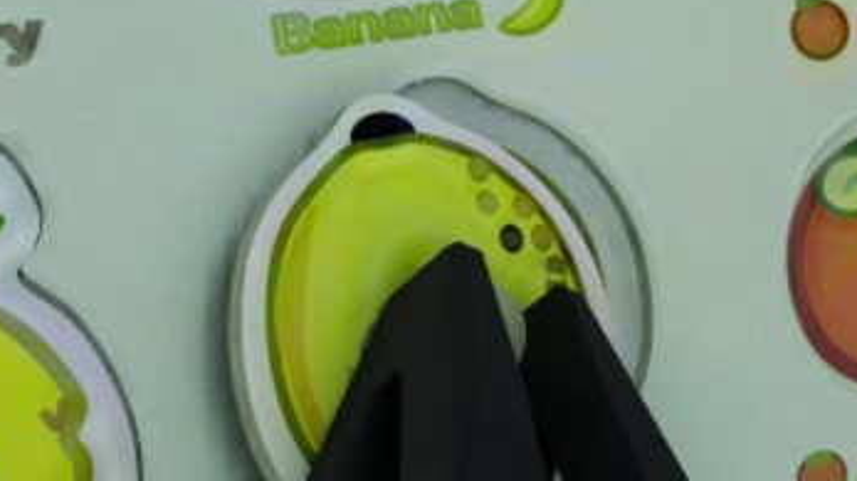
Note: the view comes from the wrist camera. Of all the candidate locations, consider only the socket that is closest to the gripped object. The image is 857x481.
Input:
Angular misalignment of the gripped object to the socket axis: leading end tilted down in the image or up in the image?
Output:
Down

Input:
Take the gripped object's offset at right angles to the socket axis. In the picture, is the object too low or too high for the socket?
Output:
It's too low in the picture.

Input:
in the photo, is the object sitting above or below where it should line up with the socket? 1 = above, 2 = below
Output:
2

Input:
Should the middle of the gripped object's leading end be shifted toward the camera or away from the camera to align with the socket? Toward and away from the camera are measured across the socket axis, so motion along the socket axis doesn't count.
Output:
Away

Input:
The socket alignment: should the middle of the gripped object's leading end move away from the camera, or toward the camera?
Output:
Away

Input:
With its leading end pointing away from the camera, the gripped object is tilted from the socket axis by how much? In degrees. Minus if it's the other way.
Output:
-11
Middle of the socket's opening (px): [470, 310]
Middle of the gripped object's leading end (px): [428, 343]
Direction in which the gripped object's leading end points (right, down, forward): [-0.58, 0.28, 0.77]
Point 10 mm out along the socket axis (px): [494, 315]
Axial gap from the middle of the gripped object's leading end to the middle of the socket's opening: 10.8 mm
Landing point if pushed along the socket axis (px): [405, 335]
